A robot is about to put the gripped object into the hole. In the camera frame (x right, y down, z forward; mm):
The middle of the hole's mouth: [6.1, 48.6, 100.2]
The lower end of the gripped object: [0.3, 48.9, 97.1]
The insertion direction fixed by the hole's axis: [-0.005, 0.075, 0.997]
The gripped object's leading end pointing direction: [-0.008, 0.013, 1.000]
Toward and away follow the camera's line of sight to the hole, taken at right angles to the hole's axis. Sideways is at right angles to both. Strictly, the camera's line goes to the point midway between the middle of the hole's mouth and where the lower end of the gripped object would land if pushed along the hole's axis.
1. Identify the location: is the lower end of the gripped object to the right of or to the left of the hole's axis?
left

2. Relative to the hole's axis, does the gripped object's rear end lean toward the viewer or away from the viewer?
away

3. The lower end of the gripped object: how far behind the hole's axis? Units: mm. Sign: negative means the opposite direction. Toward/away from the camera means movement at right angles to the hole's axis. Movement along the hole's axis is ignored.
0
